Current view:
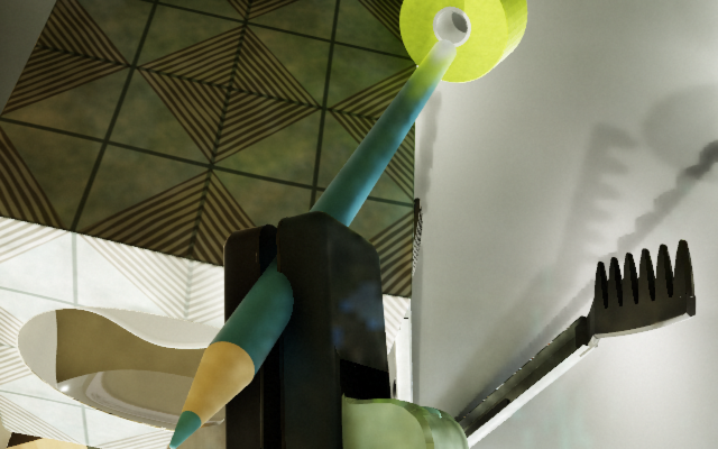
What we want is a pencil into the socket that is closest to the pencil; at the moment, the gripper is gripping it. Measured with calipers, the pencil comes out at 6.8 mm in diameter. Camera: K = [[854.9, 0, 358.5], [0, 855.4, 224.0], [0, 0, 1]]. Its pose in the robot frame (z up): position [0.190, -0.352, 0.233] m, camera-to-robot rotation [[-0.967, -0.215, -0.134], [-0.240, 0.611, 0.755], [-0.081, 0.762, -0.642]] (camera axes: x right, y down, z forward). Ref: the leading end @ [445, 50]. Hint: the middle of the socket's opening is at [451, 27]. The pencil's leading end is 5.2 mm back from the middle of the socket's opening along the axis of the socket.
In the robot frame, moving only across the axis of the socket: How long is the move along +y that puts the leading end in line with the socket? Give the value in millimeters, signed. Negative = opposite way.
-5

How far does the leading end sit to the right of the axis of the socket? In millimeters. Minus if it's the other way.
0

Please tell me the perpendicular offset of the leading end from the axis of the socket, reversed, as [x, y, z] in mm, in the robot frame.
[1.7, -4.7, -2.1]

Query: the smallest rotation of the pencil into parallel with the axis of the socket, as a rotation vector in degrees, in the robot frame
[-5, 10, 5]

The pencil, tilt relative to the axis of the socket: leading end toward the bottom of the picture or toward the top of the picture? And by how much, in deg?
3° down

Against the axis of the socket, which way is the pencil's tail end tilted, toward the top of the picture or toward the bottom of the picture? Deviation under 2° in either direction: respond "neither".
up

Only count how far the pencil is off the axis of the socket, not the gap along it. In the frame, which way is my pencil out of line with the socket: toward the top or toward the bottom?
bottom

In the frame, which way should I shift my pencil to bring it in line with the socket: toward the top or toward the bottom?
top
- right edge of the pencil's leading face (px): [457, 51]
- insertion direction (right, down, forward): [0.45, -0.43, 0.78]
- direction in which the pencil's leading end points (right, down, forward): [0.26, -0.42, 0.87]
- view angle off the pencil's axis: 17°
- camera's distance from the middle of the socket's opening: 25.1 cm
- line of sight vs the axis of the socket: 26°
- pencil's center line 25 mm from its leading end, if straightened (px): [409, 76]
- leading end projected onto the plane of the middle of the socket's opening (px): [451, 45]
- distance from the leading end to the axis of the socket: 5 mm
